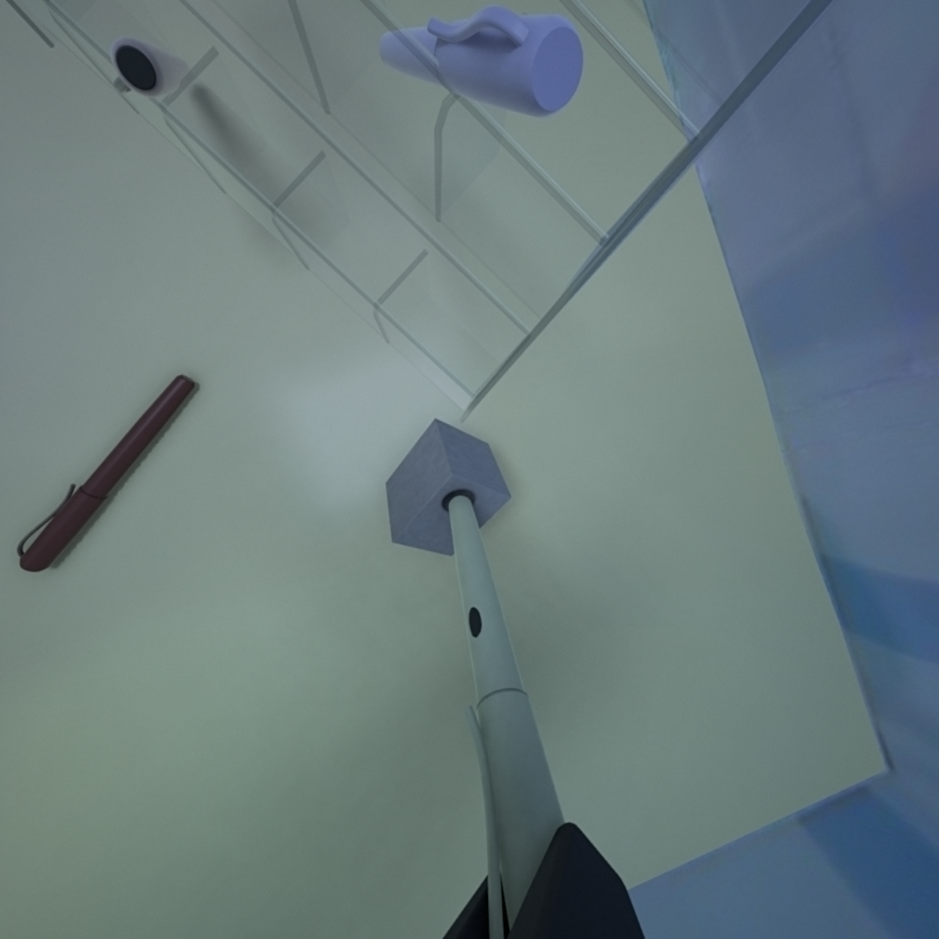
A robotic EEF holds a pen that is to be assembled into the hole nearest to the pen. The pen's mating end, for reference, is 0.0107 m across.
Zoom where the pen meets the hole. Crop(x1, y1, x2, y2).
crop(420, 460, 550, 590)
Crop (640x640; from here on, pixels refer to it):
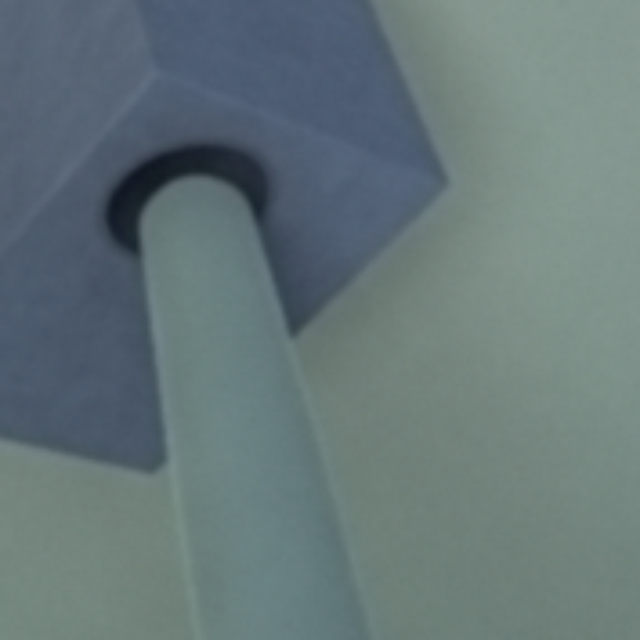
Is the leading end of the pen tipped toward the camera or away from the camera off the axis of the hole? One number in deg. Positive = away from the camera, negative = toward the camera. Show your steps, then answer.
If it were straight, the pen would be seen about 50° from end-on
It's seen about 37° from end-on
Its tail end leans 50 - 37 = 13° toward the camera, so its leading end points away from the camera
So: 13
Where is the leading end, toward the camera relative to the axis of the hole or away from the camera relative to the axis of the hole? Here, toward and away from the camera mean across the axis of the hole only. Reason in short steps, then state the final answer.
Leading end at [193, 210], hole at [188, 203]
Gap along the axis ≈ 2.7 mm
Pushed straight in, it lands at [186, 188]
Its miss has a component of 14.8 px toward the camera
Scale that way ≈ 7.14 px/mm
Offset = 14.8 / 7.14 = 2.1 mm
So: Toward
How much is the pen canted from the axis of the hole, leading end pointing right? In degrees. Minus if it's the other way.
3
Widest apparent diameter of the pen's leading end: 104 px
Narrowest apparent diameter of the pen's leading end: 83 px
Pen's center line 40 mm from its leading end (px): [262, 541]
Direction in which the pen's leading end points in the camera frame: [-0.15, -0.51, 0.85]
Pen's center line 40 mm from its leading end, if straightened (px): [309, 606]
